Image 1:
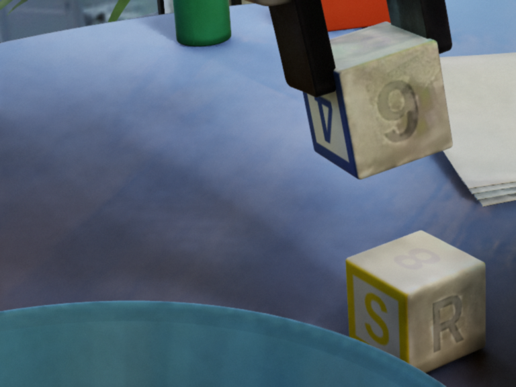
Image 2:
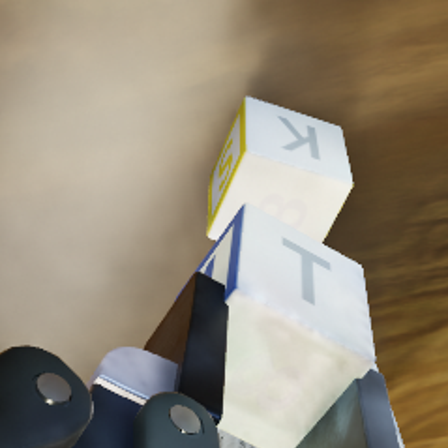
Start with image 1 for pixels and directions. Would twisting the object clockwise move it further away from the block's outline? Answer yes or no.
Yes
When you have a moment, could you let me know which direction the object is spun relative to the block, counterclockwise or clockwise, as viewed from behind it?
Clockwise
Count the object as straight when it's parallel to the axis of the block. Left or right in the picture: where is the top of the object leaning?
Left
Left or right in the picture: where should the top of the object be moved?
Right
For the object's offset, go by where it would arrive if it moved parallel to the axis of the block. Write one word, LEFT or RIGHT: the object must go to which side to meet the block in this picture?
RIGHT
